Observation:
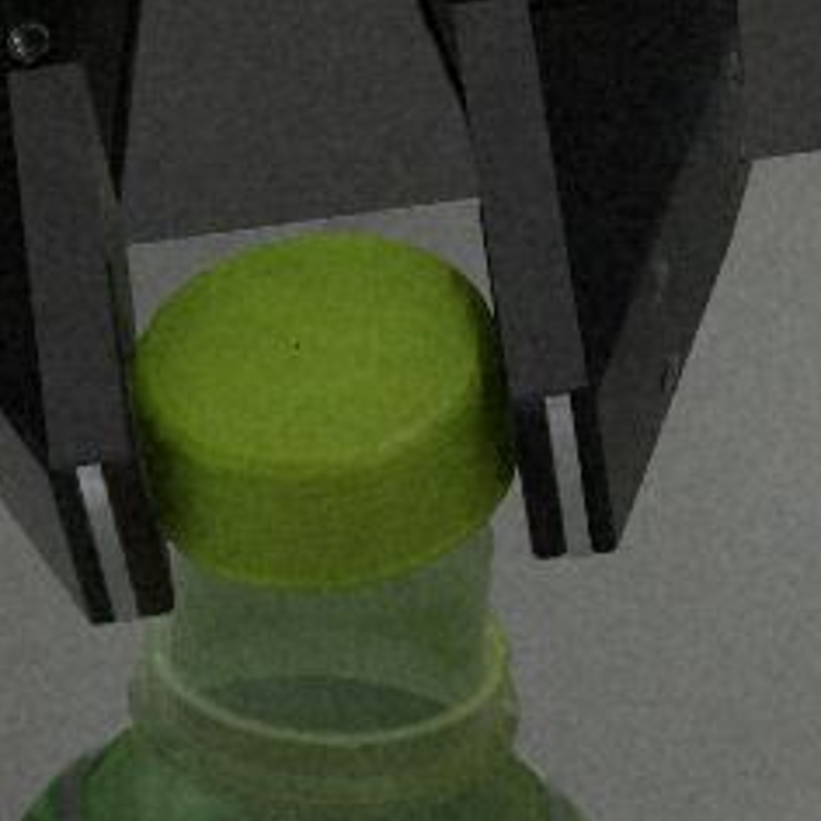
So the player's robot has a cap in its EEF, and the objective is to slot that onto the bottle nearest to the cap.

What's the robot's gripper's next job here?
Swing the cap's back end 11° right and 12° to the far side, pivoting on its lower end. Move the cap 0.0005 m right. Then guide it straight on.
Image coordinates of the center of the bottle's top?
(334, 532)
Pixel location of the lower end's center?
(332, 462)
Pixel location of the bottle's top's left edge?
(173, 522)
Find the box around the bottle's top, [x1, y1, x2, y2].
[174, 450, 494, 618]
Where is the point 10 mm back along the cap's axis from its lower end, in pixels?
(314, 369)
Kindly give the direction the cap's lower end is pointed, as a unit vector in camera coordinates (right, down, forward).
[0.15, 0.76, 0.64]
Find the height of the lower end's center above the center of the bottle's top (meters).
0.0065
